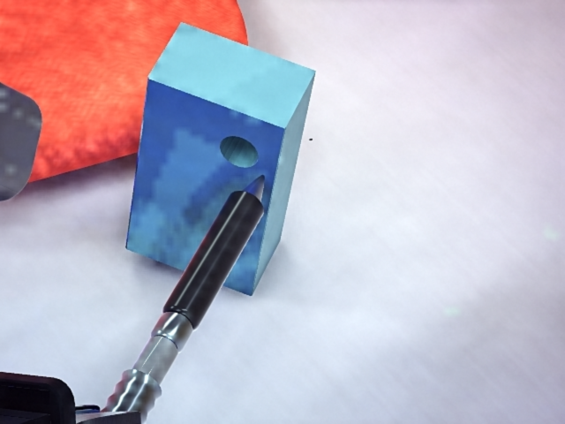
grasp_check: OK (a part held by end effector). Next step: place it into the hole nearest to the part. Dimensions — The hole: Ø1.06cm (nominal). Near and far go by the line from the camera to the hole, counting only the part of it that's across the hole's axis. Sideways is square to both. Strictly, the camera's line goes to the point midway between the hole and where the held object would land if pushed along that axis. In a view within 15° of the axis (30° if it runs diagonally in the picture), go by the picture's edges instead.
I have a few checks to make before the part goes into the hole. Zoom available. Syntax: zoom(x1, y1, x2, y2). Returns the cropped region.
zoom(170, 70, 360, 260)
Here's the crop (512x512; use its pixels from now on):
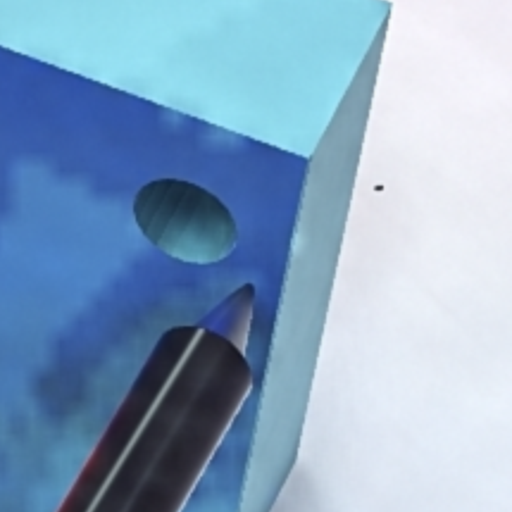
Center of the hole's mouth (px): [185, 221]
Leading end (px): [249, 286]
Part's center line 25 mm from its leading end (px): [143, 469]
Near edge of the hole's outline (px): [202, 187]
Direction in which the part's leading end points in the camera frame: [0.40, -0.70, 0.60]
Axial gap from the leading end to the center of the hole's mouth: 1 mm
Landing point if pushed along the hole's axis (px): [252, 281]
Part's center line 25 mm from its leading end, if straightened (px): [156, 462]

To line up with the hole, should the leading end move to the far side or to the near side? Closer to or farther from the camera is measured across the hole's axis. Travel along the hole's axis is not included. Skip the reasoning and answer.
Near side

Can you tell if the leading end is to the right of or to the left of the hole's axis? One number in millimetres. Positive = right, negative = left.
8

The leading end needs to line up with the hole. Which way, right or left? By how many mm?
Left, 8 mm

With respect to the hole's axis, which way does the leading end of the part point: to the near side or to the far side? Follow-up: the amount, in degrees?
Near side, 5°

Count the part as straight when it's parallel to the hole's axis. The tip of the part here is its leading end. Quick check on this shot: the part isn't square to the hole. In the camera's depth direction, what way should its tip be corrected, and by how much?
Away from the camera, 5°
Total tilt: 5°
